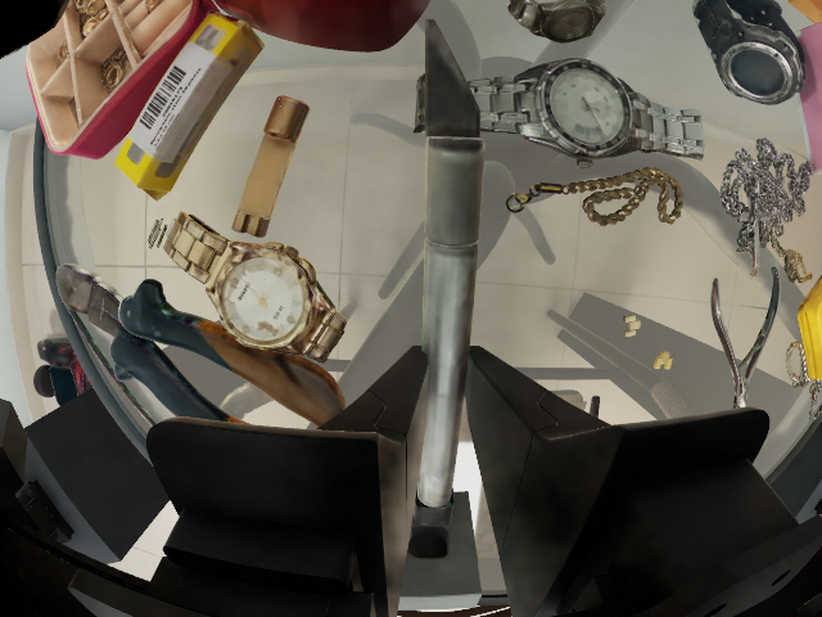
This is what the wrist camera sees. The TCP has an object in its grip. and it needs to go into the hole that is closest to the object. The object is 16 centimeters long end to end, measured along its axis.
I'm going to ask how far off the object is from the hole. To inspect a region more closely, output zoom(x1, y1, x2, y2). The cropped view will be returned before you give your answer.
zoom(320, 420, 510, 610)
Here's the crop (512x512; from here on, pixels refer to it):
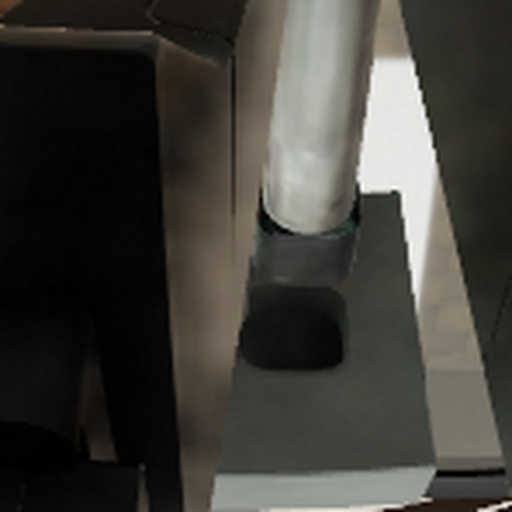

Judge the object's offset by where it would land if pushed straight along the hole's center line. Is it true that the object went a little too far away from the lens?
Yes

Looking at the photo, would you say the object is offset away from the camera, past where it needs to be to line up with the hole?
Yes

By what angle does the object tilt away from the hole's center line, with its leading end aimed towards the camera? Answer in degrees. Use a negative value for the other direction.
1.3

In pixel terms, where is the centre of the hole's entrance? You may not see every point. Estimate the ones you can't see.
x=293, y=326

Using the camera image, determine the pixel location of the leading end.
x=303, y=251

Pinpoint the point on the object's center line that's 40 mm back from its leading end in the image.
x=318, y=76

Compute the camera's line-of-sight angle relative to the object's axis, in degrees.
32.6°

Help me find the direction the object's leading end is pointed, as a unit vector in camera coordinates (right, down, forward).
[-0.01, 0.89, 0.46]

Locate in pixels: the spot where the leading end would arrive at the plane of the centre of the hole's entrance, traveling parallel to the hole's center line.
x=295, y=315
